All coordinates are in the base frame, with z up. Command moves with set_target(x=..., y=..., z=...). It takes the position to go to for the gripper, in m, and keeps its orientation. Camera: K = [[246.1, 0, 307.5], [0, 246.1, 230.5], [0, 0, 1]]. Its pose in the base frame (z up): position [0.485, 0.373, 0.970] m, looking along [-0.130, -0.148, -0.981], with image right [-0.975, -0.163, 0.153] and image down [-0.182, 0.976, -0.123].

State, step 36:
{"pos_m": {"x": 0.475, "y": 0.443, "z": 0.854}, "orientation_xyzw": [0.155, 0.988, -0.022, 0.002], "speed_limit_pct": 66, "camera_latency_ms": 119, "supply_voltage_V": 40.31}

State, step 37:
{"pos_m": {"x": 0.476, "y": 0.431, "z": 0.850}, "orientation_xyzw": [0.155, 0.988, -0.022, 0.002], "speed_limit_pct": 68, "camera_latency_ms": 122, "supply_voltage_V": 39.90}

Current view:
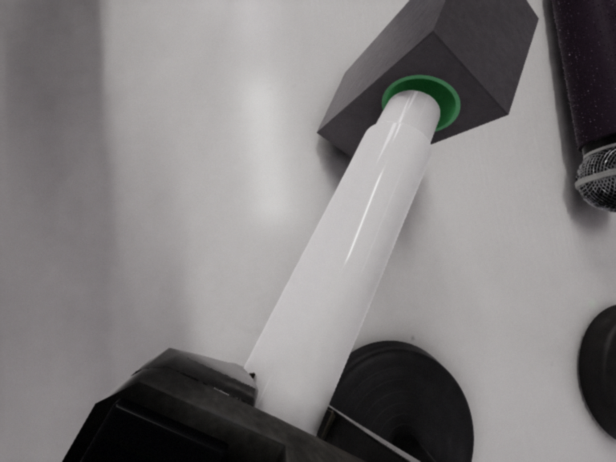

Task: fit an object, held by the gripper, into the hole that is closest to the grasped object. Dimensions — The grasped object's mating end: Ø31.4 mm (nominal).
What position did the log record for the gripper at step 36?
{"x": 0.475, "y": 0.443, "z": 0.854}

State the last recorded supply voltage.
39.90 V

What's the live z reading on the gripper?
0.850

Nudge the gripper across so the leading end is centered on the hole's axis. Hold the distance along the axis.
set_target(x=0.474, y=0.432, z=0.849)
